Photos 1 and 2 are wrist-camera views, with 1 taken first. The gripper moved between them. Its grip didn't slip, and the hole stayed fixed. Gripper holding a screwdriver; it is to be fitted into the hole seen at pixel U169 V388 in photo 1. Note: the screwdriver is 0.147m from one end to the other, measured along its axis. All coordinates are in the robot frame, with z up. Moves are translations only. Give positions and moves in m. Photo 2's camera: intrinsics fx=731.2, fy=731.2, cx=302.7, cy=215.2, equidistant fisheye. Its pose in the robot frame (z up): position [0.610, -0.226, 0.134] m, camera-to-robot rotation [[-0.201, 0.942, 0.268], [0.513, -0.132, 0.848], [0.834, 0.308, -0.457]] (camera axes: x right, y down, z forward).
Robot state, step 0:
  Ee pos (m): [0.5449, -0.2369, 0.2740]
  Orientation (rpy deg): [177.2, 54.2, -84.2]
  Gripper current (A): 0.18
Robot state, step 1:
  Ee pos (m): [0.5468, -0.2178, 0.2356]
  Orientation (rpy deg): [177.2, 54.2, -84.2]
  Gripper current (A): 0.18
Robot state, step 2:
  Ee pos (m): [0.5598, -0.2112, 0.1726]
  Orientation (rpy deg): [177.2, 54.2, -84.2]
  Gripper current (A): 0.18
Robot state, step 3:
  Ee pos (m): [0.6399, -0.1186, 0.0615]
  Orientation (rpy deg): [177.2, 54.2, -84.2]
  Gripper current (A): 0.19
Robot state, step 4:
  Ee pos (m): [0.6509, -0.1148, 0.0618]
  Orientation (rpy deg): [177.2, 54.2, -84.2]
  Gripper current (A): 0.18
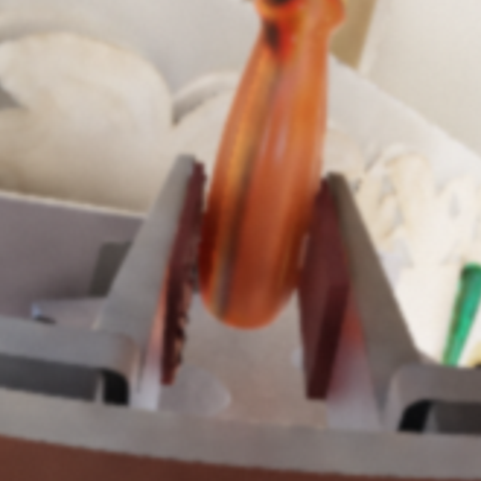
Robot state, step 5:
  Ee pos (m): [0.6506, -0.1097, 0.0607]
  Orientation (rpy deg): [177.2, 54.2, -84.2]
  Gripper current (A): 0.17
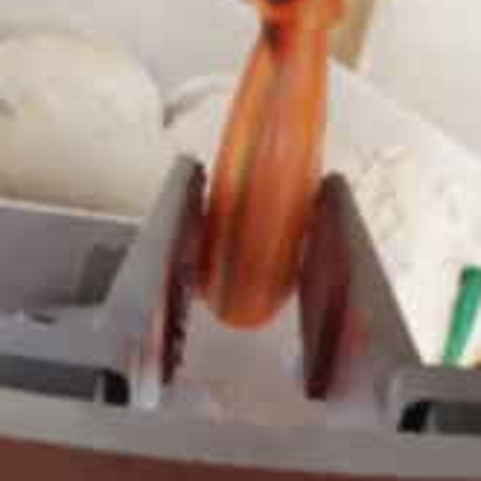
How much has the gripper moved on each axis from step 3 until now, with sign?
[0.0107, 0.0089, -0.0008]
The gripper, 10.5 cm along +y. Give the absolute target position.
[0.6506, -0.0047, 0.0607]
